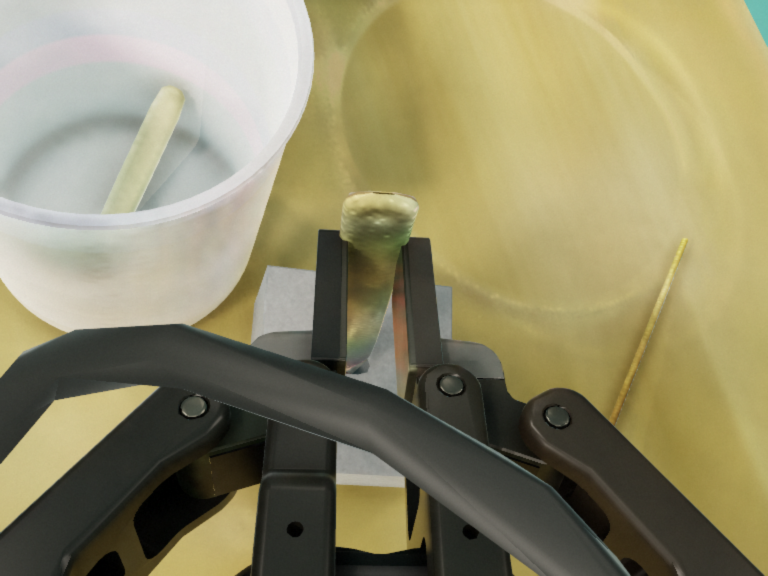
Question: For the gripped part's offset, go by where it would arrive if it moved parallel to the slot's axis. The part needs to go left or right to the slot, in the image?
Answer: Right
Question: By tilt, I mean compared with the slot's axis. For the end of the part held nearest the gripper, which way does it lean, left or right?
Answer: left
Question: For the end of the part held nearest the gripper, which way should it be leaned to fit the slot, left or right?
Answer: right
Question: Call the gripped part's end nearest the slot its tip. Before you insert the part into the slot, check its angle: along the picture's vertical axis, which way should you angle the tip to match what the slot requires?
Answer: Up
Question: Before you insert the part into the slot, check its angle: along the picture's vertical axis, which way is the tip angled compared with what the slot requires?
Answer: Down
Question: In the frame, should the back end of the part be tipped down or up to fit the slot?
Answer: down
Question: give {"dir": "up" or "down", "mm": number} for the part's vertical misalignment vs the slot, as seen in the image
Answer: {"dir": "down", "mm": 3.4}
